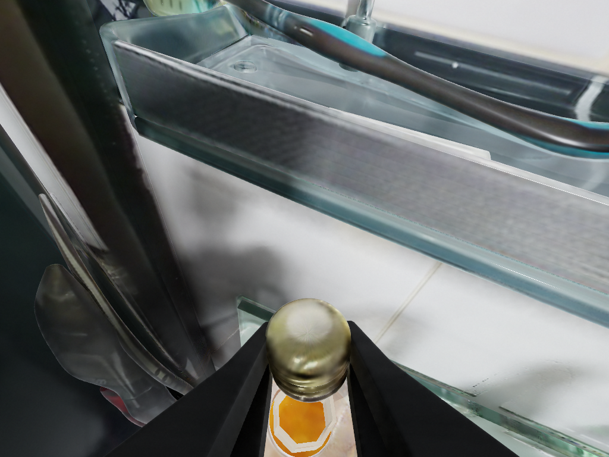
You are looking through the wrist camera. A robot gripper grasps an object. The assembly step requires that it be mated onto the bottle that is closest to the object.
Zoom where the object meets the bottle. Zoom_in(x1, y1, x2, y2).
zoom_in(190, 217, 430, 457)
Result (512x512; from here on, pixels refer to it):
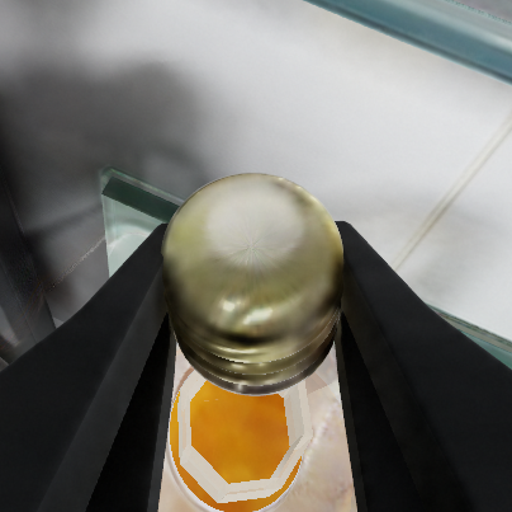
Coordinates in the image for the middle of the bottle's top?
(246, 410)
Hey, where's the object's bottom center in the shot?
(255, 301)
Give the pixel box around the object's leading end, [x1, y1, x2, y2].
[170, 224, 339, 395]
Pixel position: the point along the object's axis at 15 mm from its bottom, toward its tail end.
(254, 260)
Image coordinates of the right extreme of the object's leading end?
(339, 300)
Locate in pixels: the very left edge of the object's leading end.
(171, 303)
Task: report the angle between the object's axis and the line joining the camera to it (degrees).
23 degrees
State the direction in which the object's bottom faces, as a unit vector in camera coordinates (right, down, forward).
[0.01, 0.73, 0.69]
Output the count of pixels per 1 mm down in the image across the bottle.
6.8
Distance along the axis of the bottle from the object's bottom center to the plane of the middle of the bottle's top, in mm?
Can't tell exactly when looking along the axis: about 3 to 16 mm. A side view would settle it.
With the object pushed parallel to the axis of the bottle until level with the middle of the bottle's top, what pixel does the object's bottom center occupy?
(246, 324)
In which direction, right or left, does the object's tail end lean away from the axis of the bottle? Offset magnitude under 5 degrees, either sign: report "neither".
Left
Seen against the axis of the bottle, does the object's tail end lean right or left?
Left
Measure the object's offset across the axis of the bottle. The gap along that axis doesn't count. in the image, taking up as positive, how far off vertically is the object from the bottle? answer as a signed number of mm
+14 mm
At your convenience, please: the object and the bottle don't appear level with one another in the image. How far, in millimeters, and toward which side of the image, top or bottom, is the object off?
Toward the top, 14 mm
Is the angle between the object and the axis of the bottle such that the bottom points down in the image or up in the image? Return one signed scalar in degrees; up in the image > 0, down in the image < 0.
-5
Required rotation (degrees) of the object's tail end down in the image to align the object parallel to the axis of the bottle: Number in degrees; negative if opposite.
5
